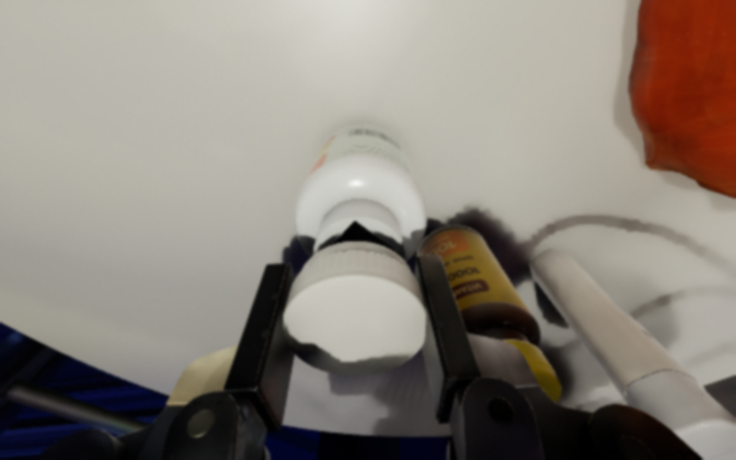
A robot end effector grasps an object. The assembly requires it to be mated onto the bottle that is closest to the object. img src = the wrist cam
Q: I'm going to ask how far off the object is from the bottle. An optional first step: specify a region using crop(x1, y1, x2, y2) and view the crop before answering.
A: crop(220, 150, 440, 370)
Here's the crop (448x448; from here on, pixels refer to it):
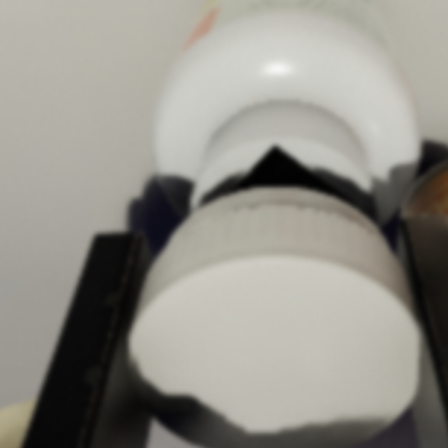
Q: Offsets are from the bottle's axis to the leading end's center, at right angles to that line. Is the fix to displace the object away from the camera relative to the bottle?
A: No
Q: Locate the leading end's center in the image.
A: [278, 284]
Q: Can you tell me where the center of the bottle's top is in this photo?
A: [283, 220]
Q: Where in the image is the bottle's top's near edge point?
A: [287, 136]
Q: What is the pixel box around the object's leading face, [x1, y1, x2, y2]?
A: [160, 187, 394, 364]
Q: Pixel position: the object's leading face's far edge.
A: [274, 364]
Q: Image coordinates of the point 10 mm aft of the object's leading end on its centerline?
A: [277, 334]
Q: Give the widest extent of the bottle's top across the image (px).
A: 186
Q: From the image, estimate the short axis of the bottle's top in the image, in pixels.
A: 151
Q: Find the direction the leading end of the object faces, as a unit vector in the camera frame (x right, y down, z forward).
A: [-0.02, -0.52, 0.85]
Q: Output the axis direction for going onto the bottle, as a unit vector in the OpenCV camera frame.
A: [0.00, -0.51, 0.86]
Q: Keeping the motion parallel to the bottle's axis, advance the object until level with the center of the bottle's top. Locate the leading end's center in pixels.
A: [280, 235]
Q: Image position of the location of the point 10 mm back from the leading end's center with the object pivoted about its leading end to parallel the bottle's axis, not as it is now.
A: [275, 333]
